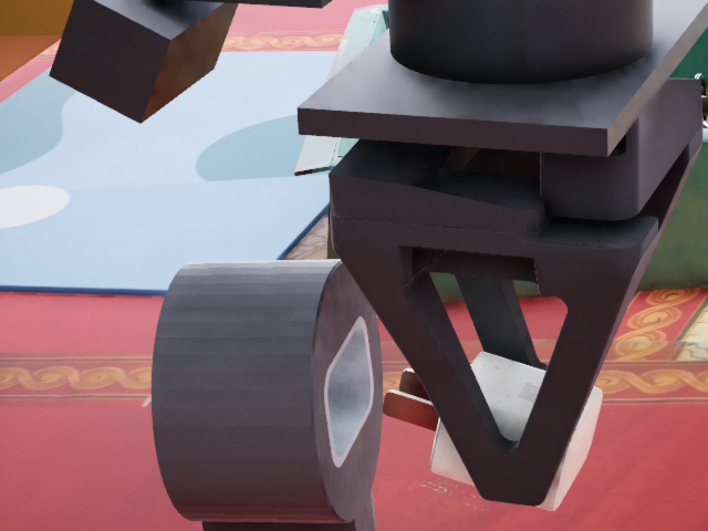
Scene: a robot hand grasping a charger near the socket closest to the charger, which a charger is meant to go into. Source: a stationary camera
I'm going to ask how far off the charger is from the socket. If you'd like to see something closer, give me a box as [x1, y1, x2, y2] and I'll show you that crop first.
[270, 151, 650, 531]
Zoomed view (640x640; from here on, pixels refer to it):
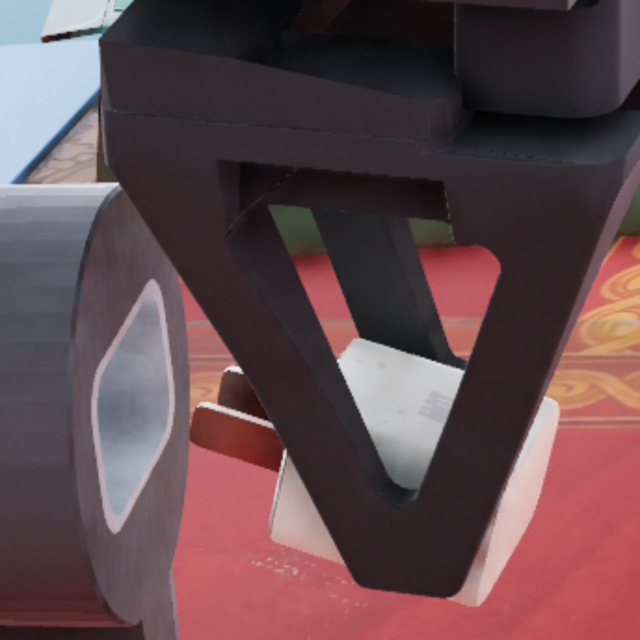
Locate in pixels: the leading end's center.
(207, 402)
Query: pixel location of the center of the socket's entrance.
(134, 404)
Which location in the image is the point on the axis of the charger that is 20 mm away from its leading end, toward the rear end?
(341, 446)
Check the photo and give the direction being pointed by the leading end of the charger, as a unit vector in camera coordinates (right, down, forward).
[-0.93, -0.29, 0.23]
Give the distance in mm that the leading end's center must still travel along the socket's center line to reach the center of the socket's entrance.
10.6 mm
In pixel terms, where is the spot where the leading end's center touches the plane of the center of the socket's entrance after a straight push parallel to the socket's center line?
(134, 402)
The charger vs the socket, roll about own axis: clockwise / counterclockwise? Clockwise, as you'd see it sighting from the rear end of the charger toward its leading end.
Clockwise
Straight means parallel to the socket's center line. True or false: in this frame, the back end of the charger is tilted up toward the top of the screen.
False
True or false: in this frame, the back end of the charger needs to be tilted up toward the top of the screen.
True
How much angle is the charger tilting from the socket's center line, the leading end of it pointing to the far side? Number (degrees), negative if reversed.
-3
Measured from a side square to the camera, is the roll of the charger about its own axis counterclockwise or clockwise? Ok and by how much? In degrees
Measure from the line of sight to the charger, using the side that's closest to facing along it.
Counterclockwise, 28°
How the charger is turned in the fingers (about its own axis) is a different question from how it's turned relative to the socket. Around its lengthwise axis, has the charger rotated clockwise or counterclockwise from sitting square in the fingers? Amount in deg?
Clockwise, 1°
